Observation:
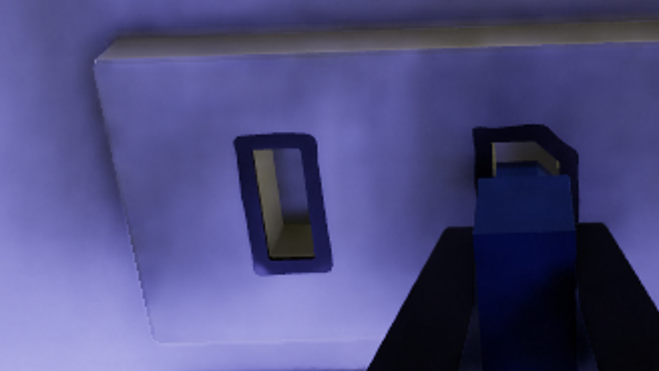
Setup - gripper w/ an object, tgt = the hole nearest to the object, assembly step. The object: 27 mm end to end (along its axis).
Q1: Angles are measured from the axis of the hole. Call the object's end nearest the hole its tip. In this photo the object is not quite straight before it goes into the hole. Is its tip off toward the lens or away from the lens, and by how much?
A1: Away from the lens, 4°
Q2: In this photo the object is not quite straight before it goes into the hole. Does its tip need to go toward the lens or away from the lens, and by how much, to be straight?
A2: Toward the lens, 4°
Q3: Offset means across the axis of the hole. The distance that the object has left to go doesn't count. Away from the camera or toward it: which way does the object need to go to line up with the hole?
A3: away
